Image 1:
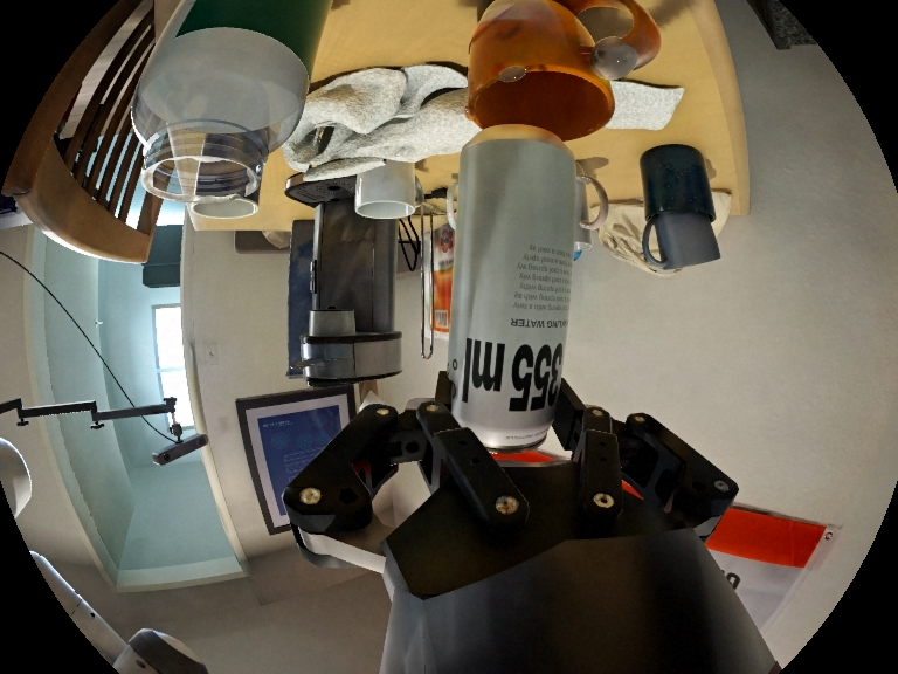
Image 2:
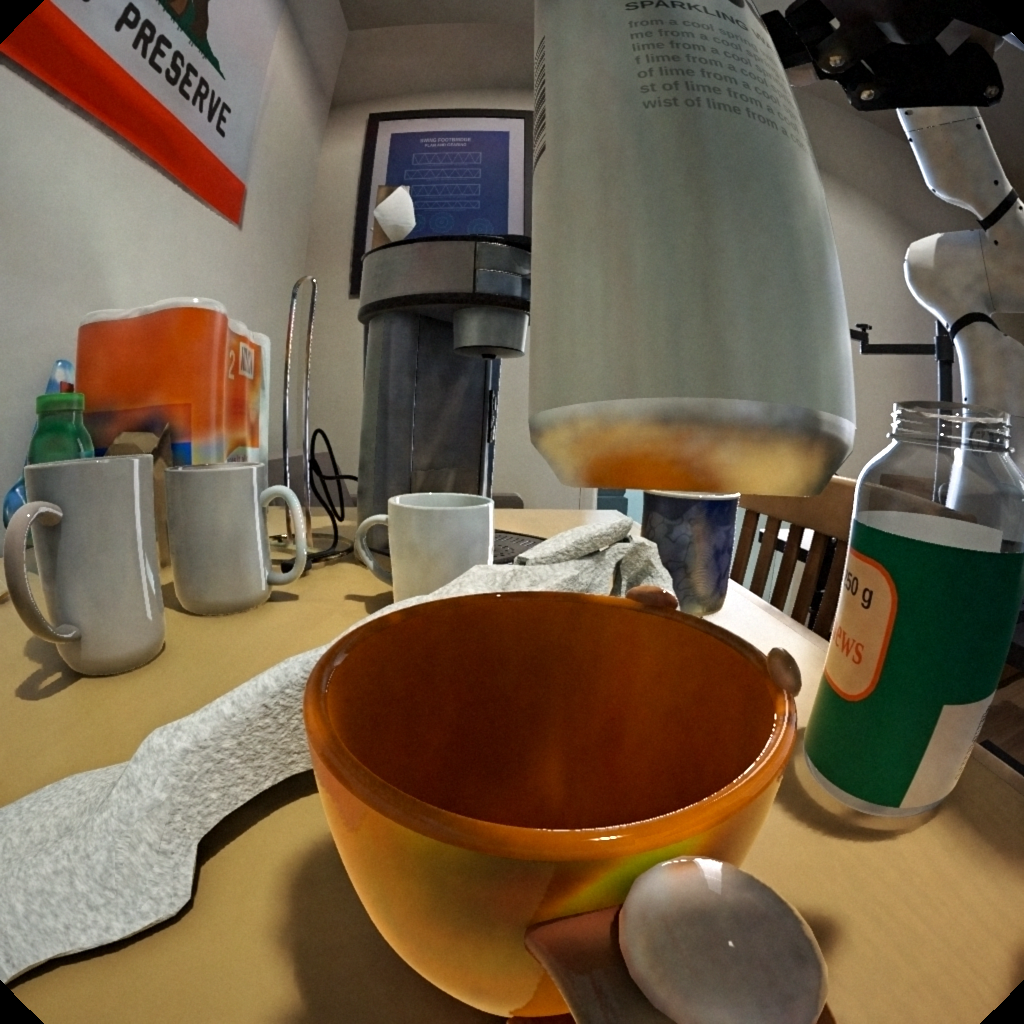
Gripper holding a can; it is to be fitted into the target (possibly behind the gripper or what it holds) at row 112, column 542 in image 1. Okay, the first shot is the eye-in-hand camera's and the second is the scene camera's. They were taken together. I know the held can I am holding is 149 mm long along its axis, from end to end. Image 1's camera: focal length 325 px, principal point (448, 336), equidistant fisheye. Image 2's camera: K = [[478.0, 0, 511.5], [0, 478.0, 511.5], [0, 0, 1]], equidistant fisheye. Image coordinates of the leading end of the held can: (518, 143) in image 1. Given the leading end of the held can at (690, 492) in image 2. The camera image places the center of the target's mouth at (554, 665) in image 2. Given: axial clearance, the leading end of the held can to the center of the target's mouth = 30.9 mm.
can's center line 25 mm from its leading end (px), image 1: (517, 188)
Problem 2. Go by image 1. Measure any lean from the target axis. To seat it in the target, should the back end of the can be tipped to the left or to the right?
right
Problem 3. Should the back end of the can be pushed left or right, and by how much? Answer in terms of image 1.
Right, 5°
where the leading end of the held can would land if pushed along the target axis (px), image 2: (672, 653)
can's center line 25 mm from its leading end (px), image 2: (690, 353)
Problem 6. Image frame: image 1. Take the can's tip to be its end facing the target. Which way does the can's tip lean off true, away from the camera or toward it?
Toward
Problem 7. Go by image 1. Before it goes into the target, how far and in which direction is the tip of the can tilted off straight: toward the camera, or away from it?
3° toward the camera
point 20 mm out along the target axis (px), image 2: (560, 556)
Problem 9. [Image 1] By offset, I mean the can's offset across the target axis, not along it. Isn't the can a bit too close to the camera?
Yes
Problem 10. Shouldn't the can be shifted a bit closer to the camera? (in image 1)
No
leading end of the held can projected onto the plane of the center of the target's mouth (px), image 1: (513, 96)
